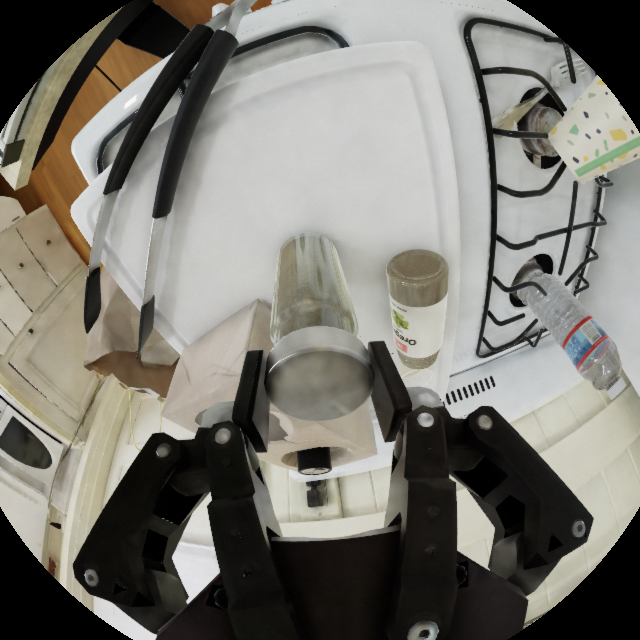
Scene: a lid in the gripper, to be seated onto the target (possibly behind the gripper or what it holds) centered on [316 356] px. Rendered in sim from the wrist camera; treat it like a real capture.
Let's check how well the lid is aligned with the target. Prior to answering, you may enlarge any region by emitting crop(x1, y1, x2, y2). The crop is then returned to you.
crop(220, 250, 390, 420)
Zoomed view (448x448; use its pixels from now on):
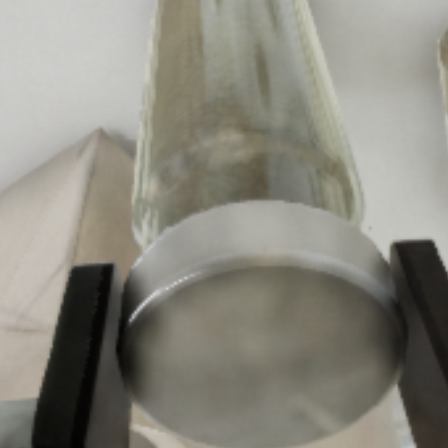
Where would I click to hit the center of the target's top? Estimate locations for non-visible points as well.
(254, 281)
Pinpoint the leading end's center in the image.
(258, 312)
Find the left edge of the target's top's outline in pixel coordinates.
(140, 291)
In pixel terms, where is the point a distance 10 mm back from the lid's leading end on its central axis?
(263, 357)
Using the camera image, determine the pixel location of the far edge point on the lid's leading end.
(267, 398)
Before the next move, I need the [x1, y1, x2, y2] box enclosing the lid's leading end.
[122, 198, 392, 399]
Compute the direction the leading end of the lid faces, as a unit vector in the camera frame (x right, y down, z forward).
[-0.07, -0.54, 0.84]
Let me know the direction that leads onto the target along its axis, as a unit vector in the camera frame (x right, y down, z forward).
[-0.08, -0.67, 0.74]
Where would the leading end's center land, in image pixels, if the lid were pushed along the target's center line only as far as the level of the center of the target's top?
(255, 282)
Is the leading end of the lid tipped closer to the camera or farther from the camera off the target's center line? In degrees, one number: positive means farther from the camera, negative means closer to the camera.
9.5
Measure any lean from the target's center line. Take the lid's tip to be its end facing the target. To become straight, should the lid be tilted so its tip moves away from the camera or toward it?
It should be tilted so its tip moves toward the camera.
